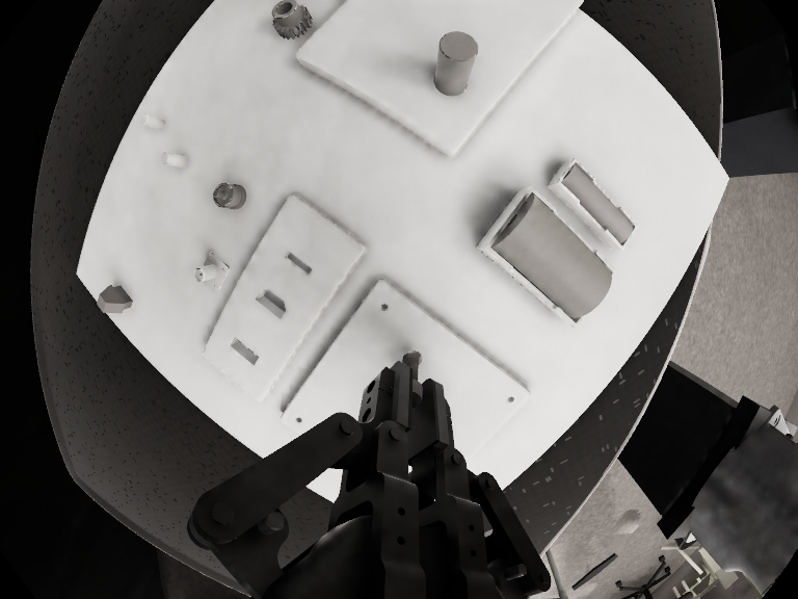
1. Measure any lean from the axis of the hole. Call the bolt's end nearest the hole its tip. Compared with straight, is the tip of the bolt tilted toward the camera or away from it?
The tip is tilted 21° toward the camera.
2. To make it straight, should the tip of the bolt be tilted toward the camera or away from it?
The tip should be tilted 21° away from the camera.
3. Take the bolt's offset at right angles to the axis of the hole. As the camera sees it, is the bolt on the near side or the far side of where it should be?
the near side
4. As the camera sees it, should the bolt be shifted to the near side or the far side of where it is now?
the far side
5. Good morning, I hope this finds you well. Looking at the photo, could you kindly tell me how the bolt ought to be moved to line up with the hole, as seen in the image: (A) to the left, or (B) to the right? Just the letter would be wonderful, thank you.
B
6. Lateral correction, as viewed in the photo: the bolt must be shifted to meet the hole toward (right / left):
Right
